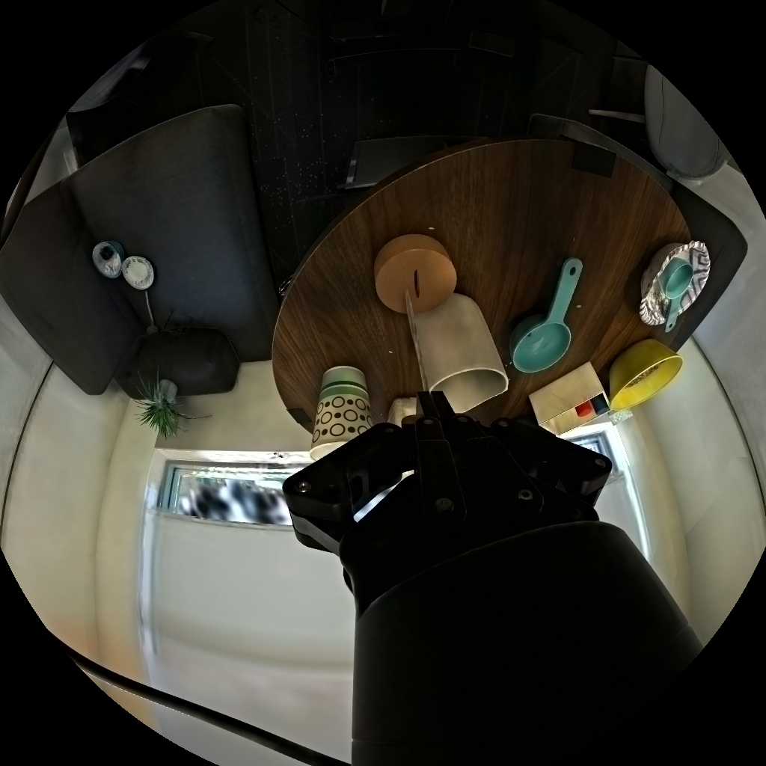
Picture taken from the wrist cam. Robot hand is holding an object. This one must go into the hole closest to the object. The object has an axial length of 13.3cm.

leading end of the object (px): (408, 303)
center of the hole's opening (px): (416, 284)
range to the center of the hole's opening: 25.6 cm
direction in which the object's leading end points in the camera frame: [-0.05, -0.72, 0.69]
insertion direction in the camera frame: [-0.07, -0.83, 0.56]
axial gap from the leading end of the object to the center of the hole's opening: 8 mm
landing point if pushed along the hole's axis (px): (406, 298)
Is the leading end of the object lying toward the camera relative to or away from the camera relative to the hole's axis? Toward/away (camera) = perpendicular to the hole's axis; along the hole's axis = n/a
away
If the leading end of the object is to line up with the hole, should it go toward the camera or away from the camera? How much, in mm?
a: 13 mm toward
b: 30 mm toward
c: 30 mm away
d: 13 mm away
a
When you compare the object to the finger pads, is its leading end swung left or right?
left
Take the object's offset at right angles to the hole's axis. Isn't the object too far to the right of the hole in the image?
No
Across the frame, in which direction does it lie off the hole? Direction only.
left
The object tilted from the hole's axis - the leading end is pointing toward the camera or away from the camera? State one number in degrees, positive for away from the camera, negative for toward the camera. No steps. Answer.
10
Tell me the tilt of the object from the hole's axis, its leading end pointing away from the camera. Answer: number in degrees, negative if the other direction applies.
10
